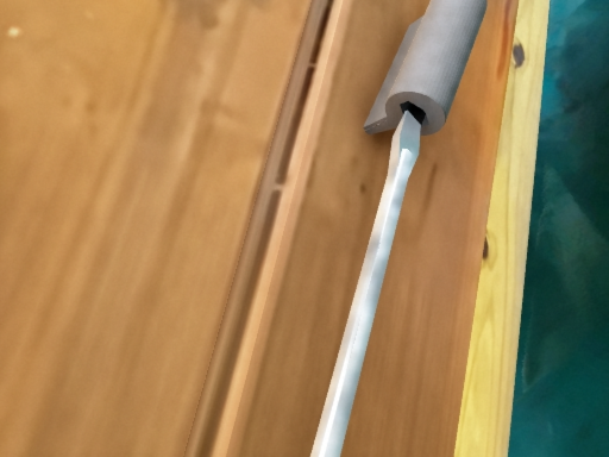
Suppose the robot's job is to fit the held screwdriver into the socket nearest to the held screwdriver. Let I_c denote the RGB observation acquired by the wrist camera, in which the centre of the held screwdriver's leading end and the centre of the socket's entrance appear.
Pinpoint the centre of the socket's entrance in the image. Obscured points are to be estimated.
[414, 114]
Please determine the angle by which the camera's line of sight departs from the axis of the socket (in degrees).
49°
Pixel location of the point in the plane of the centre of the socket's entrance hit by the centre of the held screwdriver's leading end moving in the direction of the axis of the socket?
[414, 113]
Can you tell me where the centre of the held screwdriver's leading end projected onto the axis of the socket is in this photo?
[412, 119]
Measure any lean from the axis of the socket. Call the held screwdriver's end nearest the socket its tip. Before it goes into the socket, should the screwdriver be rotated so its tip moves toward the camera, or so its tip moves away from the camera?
It should be rotated so its tip moves toward the camera.
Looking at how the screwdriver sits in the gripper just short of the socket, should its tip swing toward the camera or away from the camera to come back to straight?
Its tip should swing 6° toward the camera.
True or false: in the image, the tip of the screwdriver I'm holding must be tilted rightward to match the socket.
True
